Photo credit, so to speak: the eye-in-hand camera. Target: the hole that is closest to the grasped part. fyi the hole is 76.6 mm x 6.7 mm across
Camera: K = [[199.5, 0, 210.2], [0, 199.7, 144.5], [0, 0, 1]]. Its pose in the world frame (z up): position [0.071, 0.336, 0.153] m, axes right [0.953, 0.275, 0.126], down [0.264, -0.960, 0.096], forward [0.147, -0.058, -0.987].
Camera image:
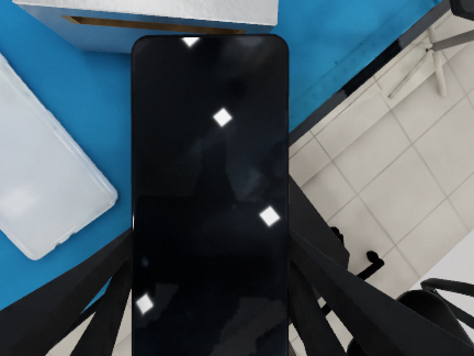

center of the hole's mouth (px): (159, 26)
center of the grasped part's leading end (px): (210, 35)
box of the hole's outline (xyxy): [71, 16, 239, 35]
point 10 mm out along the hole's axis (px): (159, 48)
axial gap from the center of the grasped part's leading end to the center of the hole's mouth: 3.6 mm
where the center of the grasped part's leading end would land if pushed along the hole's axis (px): (210, 27)
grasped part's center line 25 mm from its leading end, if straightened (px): (209, 88)
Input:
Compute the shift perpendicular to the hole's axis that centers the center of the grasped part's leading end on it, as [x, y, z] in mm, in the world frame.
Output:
[-23.4, -6.2, -3.1]
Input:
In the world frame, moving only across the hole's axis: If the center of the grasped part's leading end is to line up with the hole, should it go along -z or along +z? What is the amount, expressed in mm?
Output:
3.1 mm -z
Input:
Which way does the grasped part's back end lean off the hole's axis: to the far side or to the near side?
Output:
near side
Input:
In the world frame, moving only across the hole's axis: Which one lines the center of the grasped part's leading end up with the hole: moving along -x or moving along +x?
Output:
-x
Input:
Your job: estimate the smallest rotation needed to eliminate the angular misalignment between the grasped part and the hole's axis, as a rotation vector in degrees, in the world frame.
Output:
[5, 1, 0]
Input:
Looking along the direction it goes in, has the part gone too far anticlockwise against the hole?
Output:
Yes
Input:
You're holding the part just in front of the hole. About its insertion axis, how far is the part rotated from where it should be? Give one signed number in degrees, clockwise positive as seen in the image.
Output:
-8°
